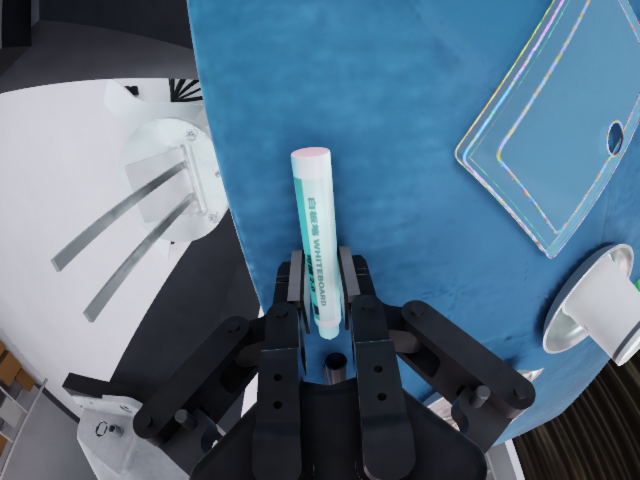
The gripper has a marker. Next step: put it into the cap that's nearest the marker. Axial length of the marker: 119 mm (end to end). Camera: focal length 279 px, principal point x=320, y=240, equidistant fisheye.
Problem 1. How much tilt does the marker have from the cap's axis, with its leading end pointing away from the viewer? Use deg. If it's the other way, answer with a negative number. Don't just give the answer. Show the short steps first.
If it were straight, the marker would be seen about 40° from end-on
It's seen about 37° from end-on
Its rear end leans 40 - 37 = 3° toward the viewer, so its leading end points away from the viewer
So: 3
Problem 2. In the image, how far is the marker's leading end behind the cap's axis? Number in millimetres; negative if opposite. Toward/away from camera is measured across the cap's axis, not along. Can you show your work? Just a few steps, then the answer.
Leading end at x=330, y=338, cap at x=335, y=360
Gap along the axis ≈ 29.4 mm
Pushed straight in, it lands at x=332, y=363
Its miss has a component of 2.6 px toward the viewer
Scale that way ≈ 1.1 px/mm
Offset = 2.6 / 1.1 = 2.4 mm
So: -2.4
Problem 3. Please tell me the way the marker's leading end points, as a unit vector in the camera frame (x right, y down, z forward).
[0.09, 0.83, 0.54]
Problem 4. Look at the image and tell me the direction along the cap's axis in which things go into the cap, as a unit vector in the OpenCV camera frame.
[0.09, 0.86, 0.49]
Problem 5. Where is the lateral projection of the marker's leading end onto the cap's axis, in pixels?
x=333, y=335
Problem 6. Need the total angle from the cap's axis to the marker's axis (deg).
3°
